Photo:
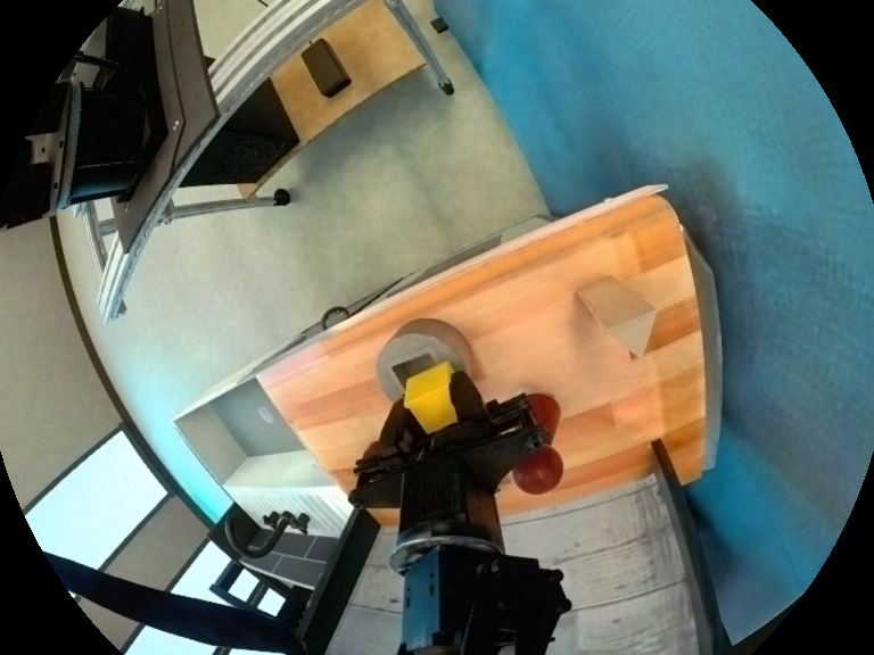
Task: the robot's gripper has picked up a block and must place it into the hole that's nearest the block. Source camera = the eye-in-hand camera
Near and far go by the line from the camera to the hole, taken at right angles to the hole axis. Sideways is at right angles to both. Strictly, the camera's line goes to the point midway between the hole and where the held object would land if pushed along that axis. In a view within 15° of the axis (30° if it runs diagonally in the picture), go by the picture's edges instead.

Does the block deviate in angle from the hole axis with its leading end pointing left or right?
Left
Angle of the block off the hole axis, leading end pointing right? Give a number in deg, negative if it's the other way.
-12
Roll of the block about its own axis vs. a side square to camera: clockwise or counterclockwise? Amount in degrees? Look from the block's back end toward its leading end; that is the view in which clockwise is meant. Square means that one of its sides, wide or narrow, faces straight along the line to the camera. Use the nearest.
26° counterclockwise
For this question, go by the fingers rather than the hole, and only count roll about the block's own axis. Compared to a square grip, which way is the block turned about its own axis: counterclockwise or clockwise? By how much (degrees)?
0°
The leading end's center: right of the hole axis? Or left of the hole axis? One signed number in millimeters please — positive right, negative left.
12.7
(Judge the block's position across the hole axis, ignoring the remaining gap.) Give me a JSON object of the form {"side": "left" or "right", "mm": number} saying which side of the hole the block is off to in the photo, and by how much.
{"side": "right", "mm": 12.7}
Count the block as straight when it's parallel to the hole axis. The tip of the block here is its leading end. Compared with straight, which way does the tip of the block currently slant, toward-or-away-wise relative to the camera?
Away from the camera
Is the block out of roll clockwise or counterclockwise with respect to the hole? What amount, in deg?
0°
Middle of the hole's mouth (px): [420, 378]
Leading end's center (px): [437, 387]
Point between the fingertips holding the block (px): [437, 396]
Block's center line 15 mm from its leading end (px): [437, 400]
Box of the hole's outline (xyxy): [390, 352, 450, 402]
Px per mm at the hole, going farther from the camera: 1.2
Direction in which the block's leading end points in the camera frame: [-0.01, -0.36, 0.93]
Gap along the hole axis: 5.0 mm
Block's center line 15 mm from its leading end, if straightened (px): [432, 400]
